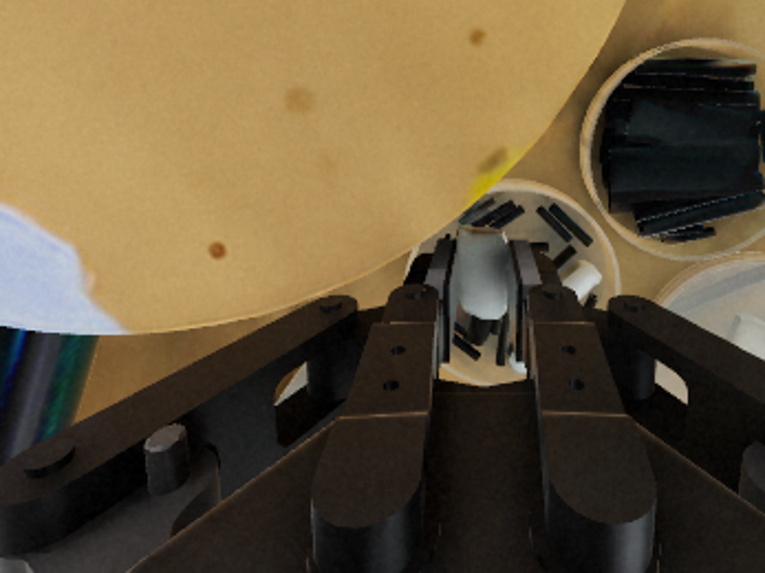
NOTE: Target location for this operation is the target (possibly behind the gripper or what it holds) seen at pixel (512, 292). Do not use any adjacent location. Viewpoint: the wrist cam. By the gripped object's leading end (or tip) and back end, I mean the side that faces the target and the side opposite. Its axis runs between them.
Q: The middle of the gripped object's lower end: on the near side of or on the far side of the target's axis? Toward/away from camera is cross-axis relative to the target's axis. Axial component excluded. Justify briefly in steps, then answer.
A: Leading end at (482, 267), target at (512, 292)
Gap along the axis ≈ 28.2 mm
Pushed straight in, it lands at (482, 238)
Its miss has a component of 56.3 px to the near side
Scale that way ≈ 2.27 px/mm
Offset = 56.3 / 2.27 = 24.8 mm
So: Near side

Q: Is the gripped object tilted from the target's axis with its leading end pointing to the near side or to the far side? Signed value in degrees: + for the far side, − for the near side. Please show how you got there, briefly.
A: If it were straight, the gripped object would be seen about 24° from end-on
It's seen about 24° from end-on
Its back end leans 24 - 24 = 0°
So: 0

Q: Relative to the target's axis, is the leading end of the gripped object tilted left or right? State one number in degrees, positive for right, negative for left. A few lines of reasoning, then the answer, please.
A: Leading end at (482, 267)
10 mm back along its center line: (482, 280)
If it were straight, that would be at (482, 280)
The difference has a component of 0.1 px right
At about 3.07 px/mm, that's 0.1 / 3.07 = 0.0 mm
Its back end leans asin(0.0 / 10) = 0° that way
So: 0
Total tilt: 0 deg
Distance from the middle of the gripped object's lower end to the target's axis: 27.0 mm
